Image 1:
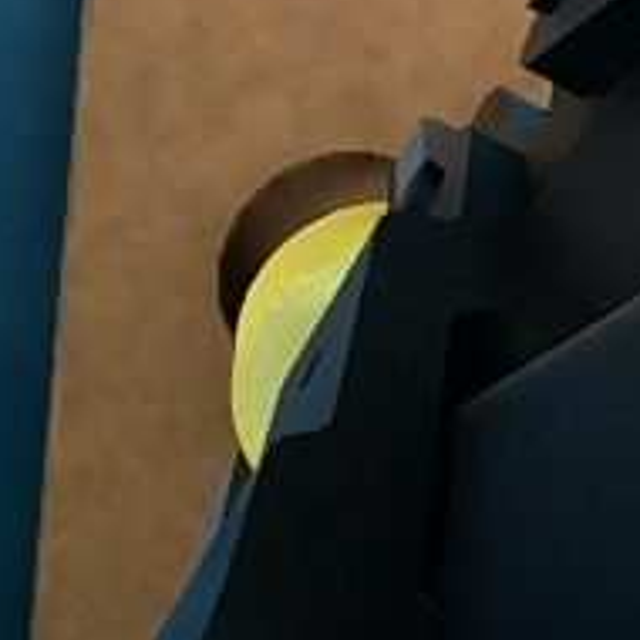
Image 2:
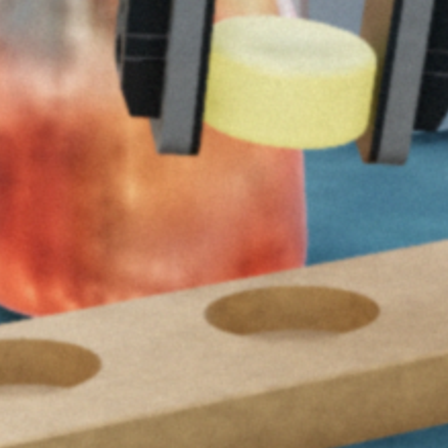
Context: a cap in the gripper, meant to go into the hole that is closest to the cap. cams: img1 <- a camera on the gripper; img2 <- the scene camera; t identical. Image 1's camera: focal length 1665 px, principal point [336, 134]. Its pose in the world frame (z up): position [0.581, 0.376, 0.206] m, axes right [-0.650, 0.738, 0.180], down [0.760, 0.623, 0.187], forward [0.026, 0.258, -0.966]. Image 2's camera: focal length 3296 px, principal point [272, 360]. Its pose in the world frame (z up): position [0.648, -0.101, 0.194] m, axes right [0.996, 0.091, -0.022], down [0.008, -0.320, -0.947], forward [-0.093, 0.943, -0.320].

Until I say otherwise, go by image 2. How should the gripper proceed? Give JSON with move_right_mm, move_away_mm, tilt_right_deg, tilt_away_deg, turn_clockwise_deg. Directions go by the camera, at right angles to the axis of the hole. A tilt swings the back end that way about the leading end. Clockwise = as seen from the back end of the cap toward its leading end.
{"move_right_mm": 1.3, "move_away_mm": 4.1, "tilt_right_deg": -8, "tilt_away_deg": 5, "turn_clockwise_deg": 0}
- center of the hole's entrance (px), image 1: [347, 278]
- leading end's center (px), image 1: [389, 344]
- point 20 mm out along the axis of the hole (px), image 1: [382, 329]
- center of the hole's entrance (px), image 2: [291, 311]
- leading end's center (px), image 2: [279, 119]
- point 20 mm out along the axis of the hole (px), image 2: [289, 200]
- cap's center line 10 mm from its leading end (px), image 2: [287, 63]
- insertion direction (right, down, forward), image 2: [0.02, 0.95, 0.32]
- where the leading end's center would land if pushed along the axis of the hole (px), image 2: [284, 319]
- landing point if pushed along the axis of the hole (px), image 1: [325, 250]
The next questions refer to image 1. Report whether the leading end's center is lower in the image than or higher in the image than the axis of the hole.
higher
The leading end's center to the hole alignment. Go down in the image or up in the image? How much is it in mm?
down, 3.5 mm
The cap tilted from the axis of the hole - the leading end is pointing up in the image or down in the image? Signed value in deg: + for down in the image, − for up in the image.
-4
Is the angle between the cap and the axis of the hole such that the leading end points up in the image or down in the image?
up
